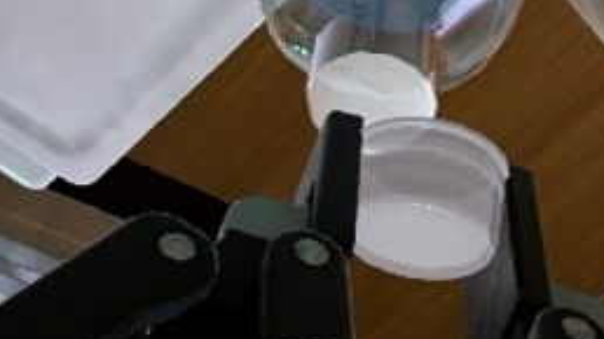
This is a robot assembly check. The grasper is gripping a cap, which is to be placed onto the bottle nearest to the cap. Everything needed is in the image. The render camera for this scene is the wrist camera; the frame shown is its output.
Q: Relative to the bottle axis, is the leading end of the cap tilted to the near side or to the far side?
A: Near side

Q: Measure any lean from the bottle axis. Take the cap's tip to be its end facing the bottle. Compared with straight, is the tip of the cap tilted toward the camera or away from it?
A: The tip is tilted 15° toward the camera.

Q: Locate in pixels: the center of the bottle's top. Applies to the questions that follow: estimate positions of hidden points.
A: (371, 104)

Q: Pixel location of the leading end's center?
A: (428, 163)

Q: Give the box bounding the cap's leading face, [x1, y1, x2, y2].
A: [348, 116, 508, 206]

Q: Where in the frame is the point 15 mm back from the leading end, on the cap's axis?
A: (415, 243)

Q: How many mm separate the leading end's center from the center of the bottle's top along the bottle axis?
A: 14.1 mm

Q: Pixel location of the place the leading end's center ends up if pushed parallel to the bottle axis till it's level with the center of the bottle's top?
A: (432, 108)

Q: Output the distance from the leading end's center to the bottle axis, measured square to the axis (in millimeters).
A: 11.4 mm
